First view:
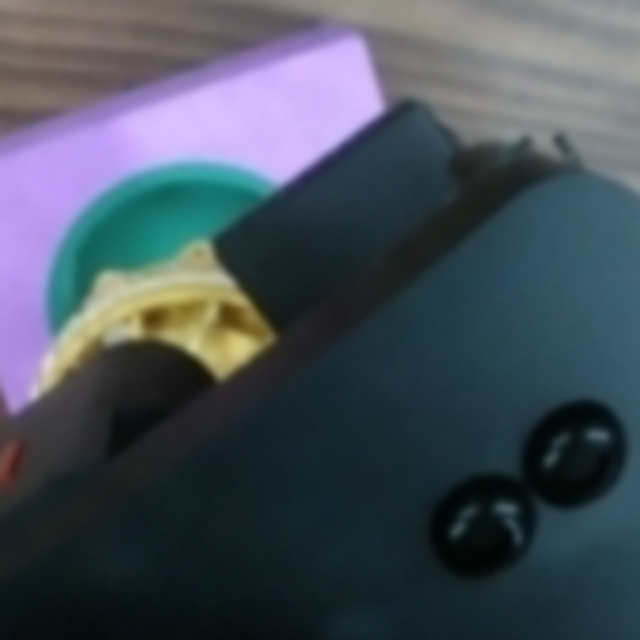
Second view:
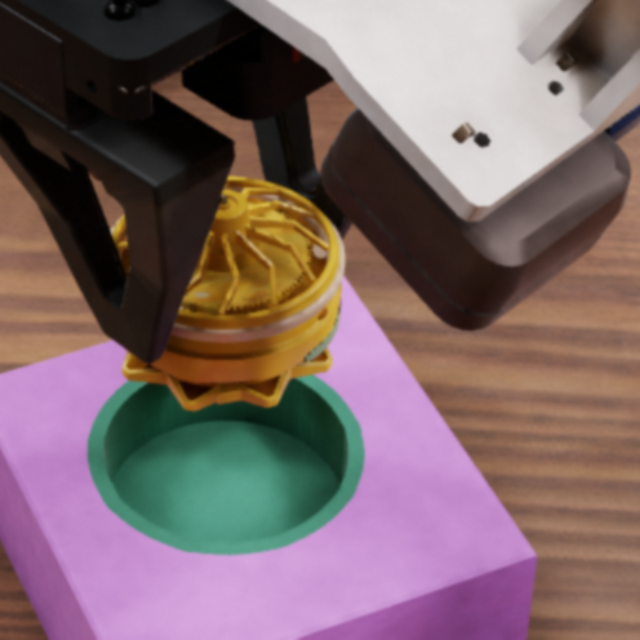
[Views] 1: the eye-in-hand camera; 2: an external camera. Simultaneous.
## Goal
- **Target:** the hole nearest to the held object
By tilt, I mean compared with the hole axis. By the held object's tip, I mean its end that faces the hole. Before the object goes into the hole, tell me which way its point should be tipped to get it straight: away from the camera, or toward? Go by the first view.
Toward

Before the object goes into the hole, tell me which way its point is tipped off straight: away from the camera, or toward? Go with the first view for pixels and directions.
Away

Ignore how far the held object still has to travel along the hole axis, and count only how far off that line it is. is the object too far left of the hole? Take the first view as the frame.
yes

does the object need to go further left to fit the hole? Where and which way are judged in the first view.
no
